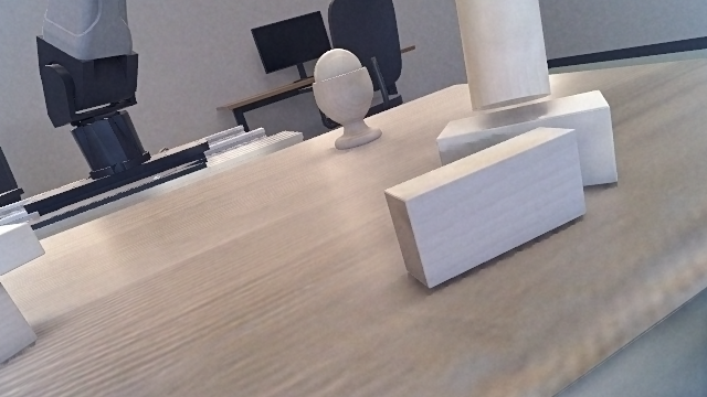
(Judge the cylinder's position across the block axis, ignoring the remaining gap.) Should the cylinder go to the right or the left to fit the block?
It should go to the right.
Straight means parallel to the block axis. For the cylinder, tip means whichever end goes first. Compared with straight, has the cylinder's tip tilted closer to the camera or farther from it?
Closer to the camera.
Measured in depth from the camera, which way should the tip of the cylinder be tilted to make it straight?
Away from the camera
